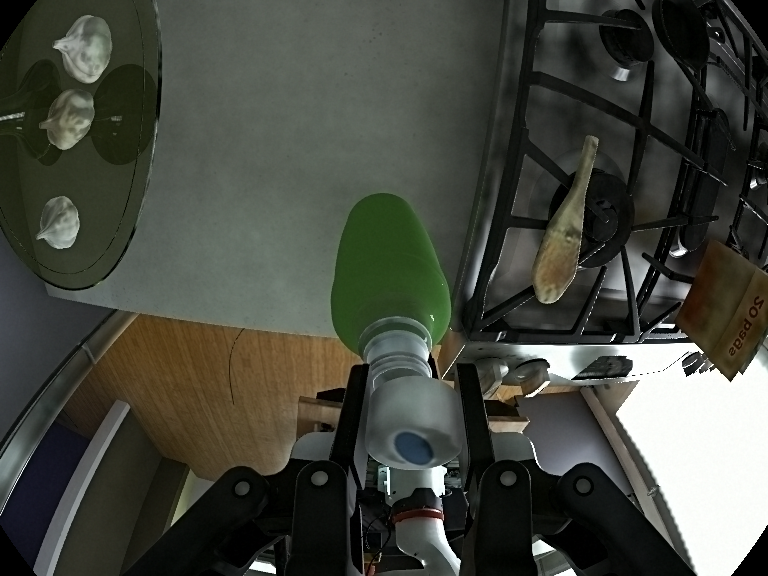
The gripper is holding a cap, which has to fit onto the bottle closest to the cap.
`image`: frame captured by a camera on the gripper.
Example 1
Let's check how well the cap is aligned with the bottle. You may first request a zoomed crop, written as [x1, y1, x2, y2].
[300, 290, 500, 490]
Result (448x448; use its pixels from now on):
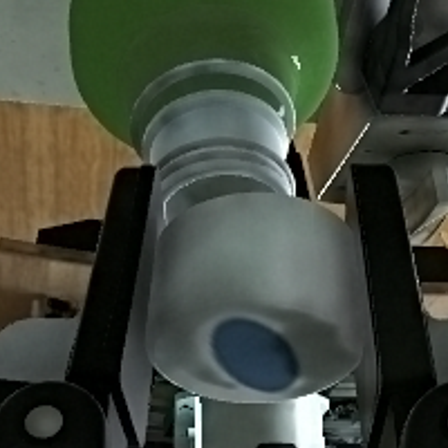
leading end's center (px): (256, 260)
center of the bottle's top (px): (222, 219)
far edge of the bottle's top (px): (228, 264)
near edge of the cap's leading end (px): (250, 191)
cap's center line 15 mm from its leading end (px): (256, 345)
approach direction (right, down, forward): [-0.03, -0.49, 0.87]
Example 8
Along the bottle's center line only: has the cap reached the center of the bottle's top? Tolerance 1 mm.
no
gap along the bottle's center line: 18.6 mm
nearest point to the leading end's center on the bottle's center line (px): (230, 304)
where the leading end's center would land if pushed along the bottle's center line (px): (245, 174)
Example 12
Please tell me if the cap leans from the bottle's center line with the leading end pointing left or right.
right
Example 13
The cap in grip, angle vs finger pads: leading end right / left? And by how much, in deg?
0 deg
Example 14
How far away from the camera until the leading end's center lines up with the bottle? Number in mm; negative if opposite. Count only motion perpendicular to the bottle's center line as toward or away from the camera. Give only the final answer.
10.7
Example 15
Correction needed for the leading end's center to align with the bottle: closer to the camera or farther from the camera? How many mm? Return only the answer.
farther, 10.7 mm
